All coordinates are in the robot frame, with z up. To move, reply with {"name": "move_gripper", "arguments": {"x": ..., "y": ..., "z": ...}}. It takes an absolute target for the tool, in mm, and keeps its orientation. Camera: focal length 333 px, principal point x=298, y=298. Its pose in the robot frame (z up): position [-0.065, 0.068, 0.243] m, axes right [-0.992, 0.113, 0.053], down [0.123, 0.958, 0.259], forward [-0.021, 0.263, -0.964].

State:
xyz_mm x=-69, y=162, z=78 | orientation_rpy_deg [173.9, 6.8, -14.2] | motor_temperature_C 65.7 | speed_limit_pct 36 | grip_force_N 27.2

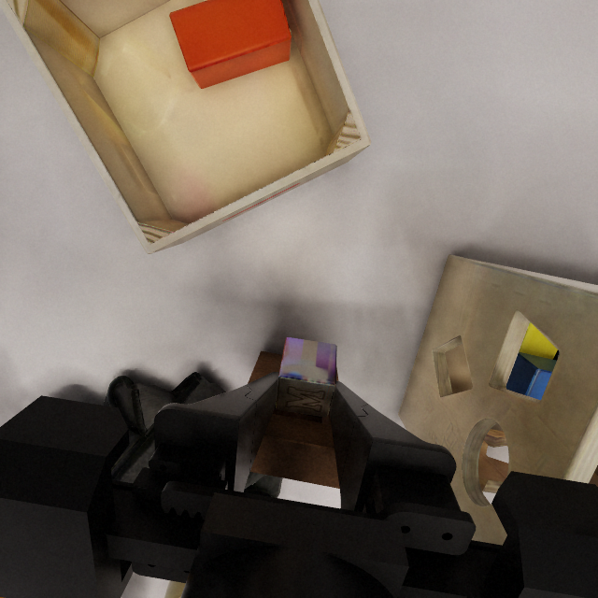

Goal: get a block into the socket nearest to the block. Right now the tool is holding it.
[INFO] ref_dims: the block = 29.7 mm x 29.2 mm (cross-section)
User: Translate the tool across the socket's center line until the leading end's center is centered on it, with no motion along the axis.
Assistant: {"name": "move_gripper", "arguments": {"x": -69, "y": 162, "z": 78}}
